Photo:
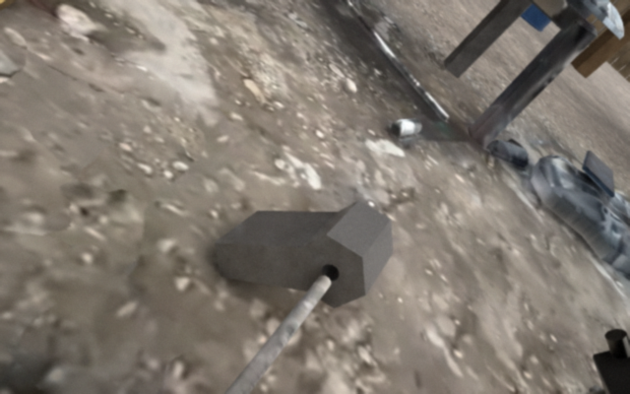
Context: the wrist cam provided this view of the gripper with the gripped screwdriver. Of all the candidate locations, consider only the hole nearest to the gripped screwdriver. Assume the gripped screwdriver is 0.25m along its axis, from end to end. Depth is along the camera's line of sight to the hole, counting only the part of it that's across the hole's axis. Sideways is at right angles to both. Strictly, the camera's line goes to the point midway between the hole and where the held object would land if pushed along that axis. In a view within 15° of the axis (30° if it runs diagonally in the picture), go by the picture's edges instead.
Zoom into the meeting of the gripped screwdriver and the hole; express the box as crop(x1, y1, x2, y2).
crop(270, 220, 370, 320)
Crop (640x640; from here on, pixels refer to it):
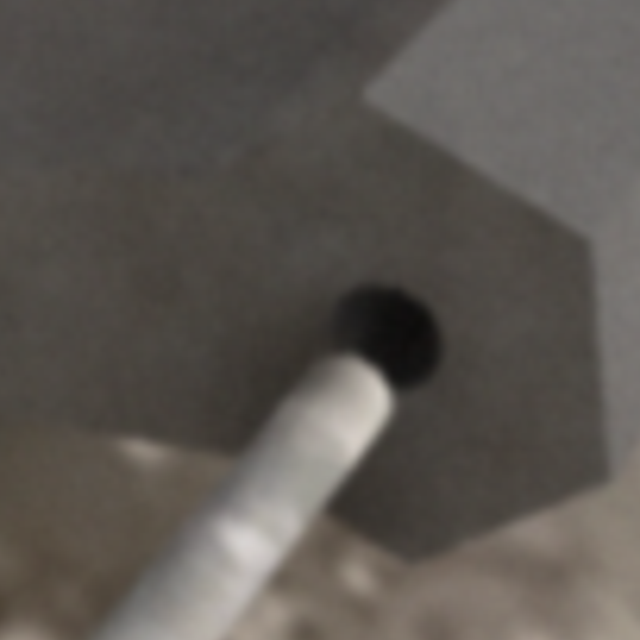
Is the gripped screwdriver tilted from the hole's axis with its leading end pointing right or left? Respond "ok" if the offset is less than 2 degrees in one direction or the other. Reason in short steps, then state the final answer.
Leading end at (348, 395)
30 mm back along its center line: (213, 562)
If it were straight, that would be at (212, 563)
The difference has a component of 0.0 px left
At about 12.02 px/mm, that's 0.0 / 12.02 = 0.0 mm
Its back end leans asin(0.0 / 30) = 0° that way
So: ok
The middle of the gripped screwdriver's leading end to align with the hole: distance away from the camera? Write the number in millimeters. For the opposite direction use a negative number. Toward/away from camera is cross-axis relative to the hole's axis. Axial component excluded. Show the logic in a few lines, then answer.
Leading end at (348, 395), hole at (385, 337)
Gap along the axis ≈ 3.2 mm
Pushed straight in, it lands at (362, 378)
Its miss has a component of 46.1 px away from the camera
Scale that way ≈ 8.83 px/mm
Offset = 46.1 / 8.83 = 5.2 mm
So: -5.2
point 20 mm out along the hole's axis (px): (299, 443)
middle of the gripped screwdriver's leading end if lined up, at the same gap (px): (372, 354)
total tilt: 0 degrees
